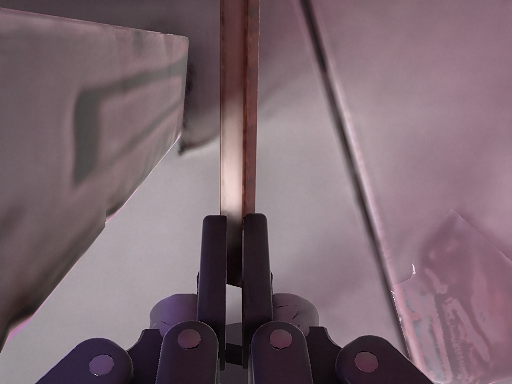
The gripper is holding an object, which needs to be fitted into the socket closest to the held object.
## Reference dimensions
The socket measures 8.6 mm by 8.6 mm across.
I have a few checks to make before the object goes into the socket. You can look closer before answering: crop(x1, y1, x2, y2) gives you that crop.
crop(90, 114, 360, 384)
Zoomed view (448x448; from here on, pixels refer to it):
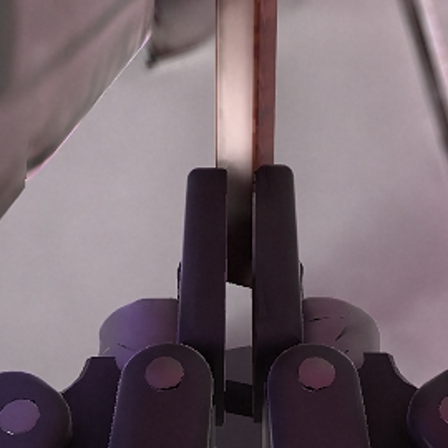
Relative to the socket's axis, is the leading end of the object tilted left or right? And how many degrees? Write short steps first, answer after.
Leading end at x=243, y=275
30 mm back along its center line: x=245, y=118
If it were straight, that would be at x=281, y=135
The difference has a component of 39.8 px left
At about 6.06 px/mm, that's 39.8 / 6.06 = 6.6 mm
Its rear end leans asin(6.6 / 30) = 13° that way, so its leading end points right
Final answer: Right, 13°
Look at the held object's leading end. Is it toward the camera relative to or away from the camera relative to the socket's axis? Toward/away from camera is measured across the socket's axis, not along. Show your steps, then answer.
Leading end at x=243, y=275, socket at x=243, y=399
Gap along the axis ≈ 32.7 mm
Pushed straight in, it lands at x=209, y=404
Its miss has a component of 14.1 px toward the camera
Scale that way ≈ 3.78 px/mm
Offset = 14.1 / 3.78 = 3.7 mm
Final answer: Toward
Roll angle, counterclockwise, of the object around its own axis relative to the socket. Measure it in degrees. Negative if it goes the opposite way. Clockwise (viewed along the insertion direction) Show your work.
Across its leading end, its midline runs from x=224, y=270 to x=263, y=280
Matched to the socket, that would run from x=222, y=274 to x=265, y=276
So it's rolled about 22° clockwise
Final answer: -22
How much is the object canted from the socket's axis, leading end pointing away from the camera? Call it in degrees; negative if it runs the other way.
-8
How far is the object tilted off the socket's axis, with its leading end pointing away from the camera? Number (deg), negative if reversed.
-8
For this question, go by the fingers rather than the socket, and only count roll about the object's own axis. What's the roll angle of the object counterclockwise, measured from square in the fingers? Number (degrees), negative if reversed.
-27
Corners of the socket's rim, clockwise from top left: x=224, y=379, x=266, y=387, x=263, y=420, x=219, y=411
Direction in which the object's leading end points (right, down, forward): [-0.02, 0.93, 0.36]
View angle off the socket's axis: 45°
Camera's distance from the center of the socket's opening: 20.1 cm
